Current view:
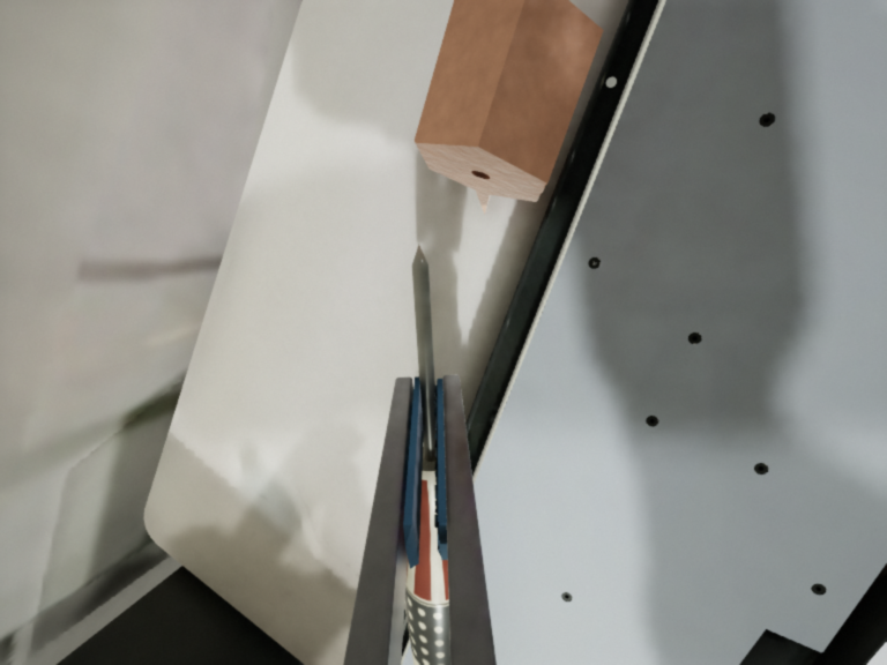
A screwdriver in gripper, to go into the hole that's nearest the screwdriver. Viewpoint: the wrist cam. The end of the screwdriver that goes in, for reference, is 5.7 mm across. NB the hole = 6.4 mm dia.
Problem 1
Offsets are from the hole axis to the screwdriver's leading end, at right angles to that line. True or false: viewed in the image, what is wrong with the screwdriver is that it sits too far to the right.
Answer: False
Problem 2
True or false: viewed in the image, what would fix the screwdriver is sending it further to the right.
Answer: True
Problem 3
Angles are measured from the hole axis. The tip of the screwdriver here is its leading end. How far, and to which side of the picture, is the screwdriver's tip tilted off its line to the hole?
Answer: 21° to the left
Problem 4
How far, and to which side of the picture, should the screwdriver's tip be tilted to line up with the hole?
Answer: 21° to the right
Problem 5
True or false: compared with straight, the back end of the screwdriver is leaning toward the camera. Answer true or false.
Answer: false
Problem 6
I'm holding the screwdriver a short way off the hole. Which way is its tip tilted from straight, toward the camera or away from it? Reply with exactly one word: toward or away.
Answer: toward
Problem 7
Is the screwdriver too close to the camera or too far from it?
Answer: Too close
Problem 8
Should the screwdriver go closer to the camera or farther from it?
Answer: Farther
